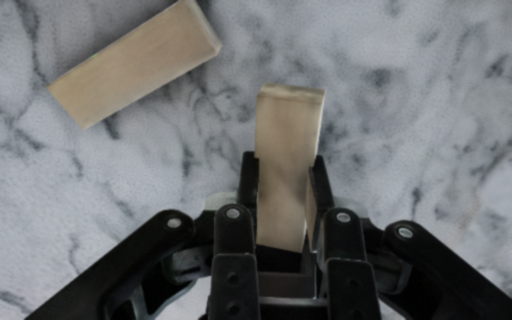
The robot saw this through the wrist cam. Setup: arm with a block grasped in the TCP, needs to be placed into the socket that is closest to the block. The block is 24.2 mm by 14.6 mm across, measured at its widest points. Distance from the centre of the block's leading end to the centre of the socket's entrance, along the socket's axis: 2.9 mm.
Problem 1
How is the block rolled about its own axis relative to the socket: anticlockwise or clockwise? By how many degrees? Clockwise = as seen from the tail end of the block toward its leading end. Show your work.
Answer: Across its leading end, its midline runs from (254, 232) to (303, 242)
Matched to the socket, that would run from (253, 236) to (303, 239)
So it's rolled about 12° clockwise
Answer: 12 deg clockwise
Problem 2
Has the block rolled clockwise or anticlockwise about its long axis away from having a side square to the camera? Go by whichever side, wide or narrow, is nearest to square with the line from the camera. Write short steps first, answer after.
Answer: Across its leading end, its midline runs from (254, 232) to (303, 242)
Square to the camera, that would run from (253, 235) to (304, 240)
So it's rolled about 8° clockwise
Answer: clockwise
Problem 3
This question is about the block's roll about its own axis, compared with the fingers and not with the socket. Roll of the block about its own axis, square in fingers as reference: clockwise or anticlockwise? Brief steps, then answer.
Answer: Across its leading end, its midline runs from (254, 232) to (303, 242)
Square in the fingers, that would run from (253, 236) to (303, 238)
So it's rolled about 13° clockwise
Answer: clockwise
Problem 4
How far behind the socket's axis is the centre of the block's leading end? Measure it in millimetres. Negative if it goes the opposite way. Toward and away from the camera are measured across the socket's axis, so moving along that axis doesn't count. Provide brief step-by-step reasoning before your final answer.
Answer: Leading end at (278, 237), socket at (275, 258)
Gap along the axis ≈ 2.9 mm
Pushed straight in, it lands at (278, 242)
Its miss has a component of 16.4 px away from the viewer
Scale that way ≈ 1.53 px/mm
Offset = 16.4 / 1.53 = 10.7 mm
Answer: +10.7
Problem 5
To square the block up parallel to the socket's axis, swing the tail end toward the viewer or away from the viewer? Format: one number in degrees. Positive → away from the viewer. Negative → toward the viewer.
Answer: 0
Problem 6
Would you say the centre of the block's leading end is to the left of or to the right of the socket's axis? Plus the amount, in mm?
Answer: 0.6 mm right
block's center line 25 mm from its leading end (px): (282, 196)
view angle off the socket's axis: 44 deg
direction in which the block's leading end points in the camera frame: [-0.03, 0.84, 0.54]
